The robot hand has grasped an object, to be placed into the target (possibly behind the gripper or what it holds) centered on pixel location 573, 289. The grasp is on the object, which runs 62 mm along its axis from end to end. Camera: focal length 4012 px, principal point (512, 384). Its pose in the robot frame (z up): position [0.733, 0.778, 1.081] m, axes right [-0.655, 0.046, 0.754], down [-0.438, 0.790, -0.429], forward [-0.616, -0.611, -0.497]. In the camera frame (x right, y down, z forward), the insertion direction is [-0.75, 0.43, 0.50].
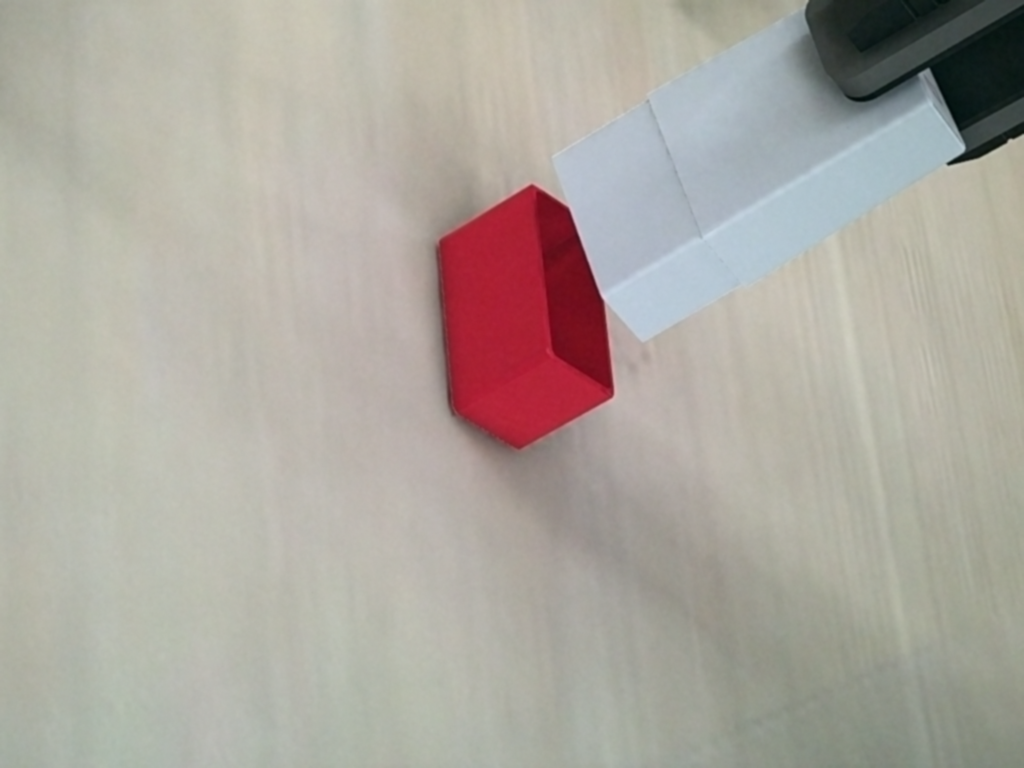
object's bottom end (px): (596, 249)
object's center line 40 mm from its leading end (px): (802, 127)
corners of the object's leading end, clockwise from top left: (550, 155), (592, 203), (643, 344), (600, 296)
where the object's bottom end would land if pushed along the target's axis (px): (552, 274)
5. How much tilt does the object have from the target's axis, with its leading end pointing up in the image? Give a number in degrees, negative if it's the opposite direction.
-0.4
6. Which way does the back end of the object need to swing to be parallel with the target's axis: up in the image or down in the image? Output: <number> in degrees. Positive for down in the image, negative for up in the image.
0.4
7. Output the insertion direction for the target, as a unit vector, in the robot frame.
[0.00, 0.00, -1.00]
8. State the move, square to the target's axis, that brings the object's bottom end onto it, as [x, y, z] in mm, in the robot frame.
[-5.2, 0.1, 0.0]
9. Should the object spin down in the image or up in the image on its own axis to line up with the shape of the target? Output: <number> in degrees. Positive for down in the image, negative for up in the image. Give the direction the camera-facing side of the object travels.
1.1
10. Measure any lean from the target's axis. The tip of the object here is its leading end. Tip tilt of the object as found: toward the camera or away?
As found, the tip is tilted 16.7° toward the camera.
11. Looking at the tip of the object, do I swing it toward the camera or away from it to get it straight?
Away
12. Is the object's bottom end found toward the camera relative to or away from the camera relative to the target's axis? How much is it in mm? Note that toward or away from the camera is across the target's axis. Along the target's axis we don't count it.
toward, 3.6 mm
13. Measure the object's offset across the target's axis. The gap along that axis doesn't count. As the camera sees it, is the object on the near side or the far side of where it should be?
the near side
